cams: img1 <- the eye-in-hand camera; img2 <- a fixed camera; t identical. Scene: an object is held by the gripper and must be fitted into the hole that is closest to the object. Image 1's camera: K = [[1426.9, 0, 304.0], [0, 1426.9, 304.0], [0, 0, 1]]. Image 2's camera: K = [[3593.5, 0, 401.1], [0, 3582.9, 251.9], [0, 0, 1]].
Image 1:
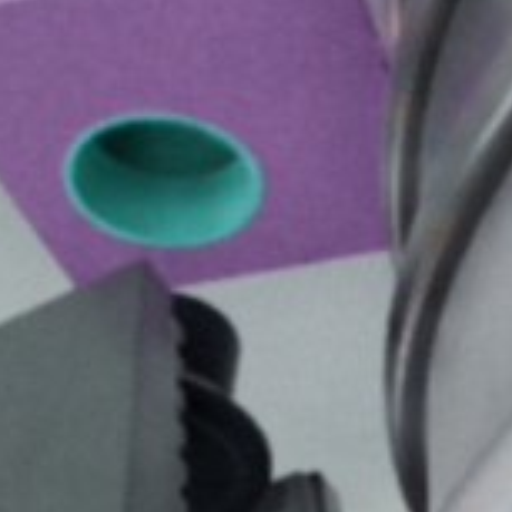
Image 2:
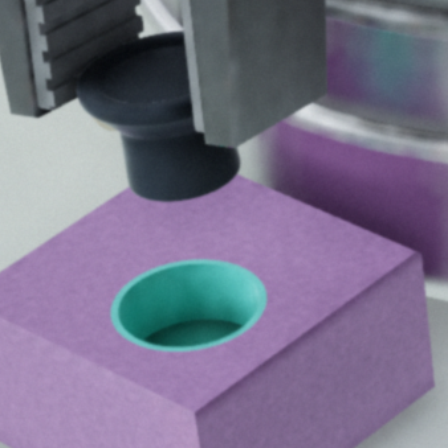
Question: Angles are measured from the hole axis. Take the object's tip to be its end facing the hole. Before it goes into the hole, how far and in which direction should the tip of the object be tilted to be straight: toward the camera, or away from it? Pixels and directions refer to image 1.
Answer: 6° toward the camera

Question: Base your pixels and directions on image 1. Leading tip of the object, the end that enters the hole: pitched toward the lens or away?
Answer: Away

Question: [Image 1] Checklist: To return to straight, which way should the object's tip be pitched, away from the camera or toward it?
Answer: The tip should be pitched 6° toward the camera.

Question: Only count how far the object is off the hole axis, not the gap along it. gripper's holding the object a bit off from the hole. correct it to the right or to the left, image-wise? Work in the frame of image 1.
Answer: to the left

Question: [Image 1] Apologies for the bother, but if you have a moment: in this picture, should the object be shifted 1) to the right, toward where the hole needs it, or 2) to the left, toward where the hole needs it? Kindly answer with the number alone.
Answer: 2

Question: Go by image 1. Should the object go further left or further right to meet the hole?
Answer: left

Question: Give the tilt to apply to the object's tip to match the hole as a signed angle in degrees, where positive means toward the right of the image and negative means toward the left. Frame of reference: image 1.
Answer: -2°
